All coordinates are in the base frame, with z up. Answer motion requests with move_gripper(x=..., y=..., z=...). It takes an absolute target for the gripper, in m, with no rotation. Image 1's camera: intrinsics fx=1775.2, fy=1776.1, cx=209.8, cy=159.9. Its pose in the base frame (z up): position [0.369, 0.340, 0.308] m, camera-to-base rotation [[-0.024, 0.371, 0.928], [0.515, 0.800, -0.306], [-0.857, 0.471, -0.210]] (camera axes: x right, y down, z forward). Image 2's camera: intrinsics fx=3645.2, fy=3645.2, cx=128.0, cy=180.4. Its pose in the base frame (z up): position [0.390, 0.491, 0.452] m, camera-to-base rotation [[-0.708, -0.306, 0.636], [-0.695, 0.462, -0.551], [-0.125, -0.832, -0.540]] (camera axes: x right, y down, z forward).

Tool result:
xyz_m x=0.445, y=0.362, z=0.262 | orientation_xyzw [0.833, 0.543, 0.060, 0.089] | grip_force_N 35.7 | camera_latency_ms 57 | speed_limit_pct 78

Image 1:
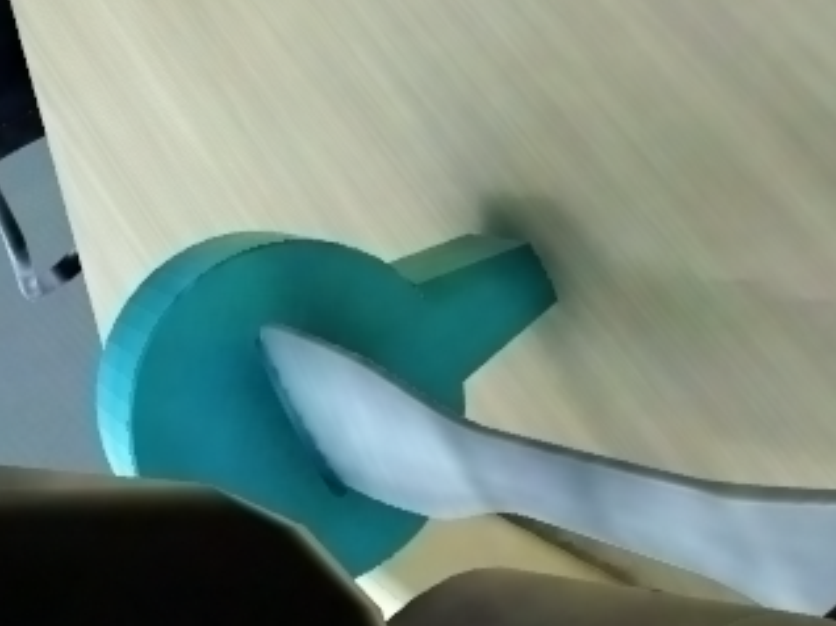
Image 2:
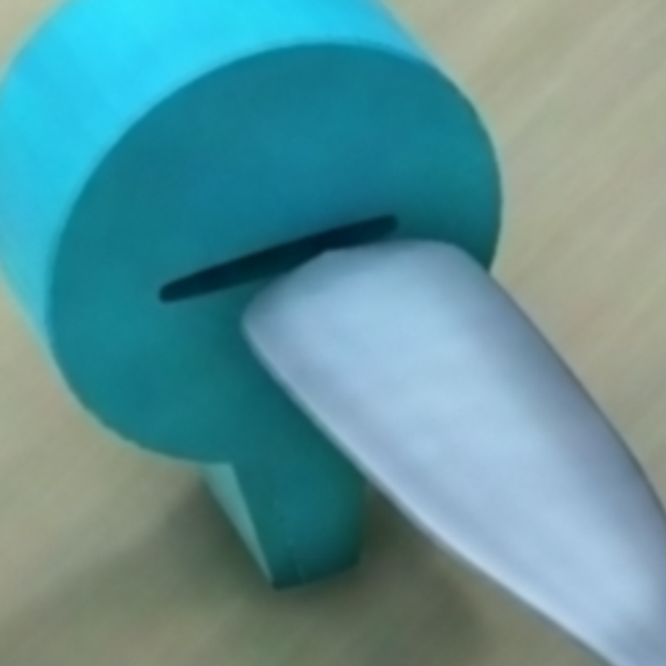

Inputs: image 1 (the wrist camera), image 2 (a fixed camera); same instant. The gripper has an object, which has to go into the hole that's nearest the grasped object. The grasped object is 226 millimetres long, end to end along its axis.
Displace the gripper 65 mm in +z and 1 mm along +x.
move_gripper(x=0.446, y=0.362, z=0.327)
